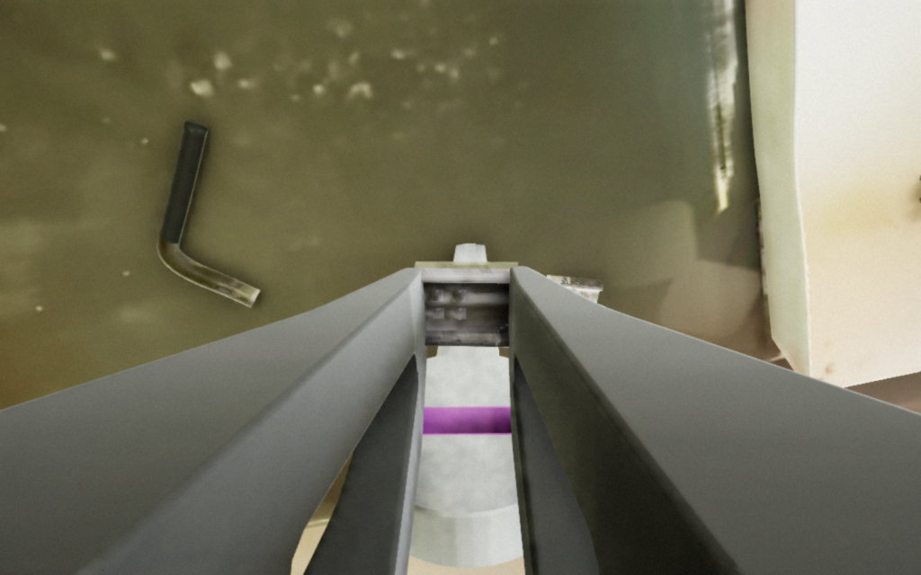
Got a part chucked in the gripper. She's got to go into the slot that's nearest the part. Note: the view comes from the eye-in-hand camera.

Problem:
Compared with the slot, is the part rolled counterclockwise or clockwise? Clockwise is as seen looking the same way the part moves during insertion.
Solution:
clockwise
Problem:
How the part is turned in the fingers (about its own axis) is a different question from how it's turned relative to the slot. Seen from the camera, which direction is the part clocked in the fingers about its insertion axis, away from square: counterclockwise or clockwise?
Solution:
clockwise
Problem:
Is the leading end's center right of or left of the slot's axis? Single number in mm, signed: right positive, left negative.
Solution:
0.7
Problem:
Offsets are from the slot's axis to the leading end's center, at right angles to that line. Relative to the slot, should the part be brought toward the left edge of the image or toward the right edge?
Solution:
It should be brought toward the left edge.
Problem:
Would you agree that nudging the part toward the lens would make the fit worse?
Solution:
Yes
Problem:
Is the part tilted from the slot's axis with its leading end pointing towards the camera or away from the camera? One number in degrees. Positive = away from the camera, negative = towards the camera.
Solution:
-1
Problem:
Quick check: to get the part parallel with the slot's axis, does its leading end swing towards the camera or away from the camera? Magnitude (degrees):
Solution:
away, 1°
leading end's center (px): (467, 342)
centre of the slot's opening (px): (466, 420)
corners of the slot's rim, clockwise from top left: (417, 408), (515, 407), (517, 433), (414, 433)
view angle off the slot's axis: 47°
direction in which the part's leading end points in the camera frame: [0.03, 0.86, 0.51]
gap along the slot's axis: 18.6 mm
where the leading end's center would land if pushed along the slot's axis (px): (470, 429)
